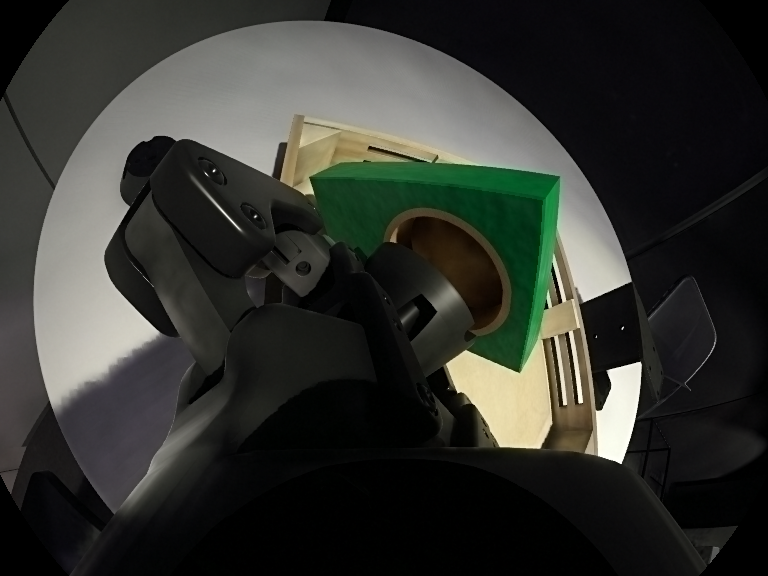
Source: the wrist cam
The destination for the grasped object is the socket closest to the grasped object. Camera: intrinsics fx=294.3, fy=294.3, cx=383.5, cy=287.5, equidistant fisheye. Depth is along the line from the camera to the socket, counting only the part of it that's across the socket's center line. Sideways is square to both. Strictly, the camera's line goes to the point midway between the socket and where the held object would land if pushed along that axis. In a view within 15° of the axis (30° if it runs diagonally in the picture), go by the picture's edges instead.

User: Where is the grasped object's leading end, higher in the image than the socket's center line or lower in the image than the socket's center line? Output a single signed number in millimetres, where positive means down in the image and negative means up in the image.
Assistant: 0.3
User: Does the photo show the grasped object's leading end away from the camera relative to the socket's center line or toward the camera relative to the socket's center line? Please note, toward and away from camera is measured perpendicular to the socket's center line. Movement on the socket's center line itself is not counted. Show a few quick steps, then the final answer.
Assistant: Leading end at (422,298), socket at (440,278)
Gap along the axis ≈ 12.0 mm
Pushed straight in, it lands at (436,283)
Its miss has a component of 6.5 px away from the camera
Scale that way ≈ 1.34 px/mm
Offset = 6.5 / 1.34 = 4.9 mm
Final answer: Away
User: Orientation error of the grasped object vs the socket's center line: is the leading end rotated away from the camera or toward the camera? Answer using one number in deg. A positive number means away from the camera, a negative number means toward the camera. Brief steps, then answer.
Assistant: If it were straight, the grasped object would be seen about 55° from end-on
It's seen about 69° from end-on
Its rear end leans 69 - 55 = 14° away from the camera, so its leading end points toward the camera
Final answer: -14
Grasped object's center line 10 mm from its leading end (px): (407,312)
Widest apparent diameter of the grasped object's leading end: 136 px
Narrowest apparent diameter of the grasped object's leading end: 51 px
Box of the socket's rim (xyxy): [389, 216, 502, 330]
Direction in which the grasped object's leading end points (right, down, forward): [0.72, -0.63, 0.29]
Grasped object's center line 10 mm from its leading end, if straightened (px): (409,311)
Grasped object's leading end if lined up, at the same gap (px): (426,293)
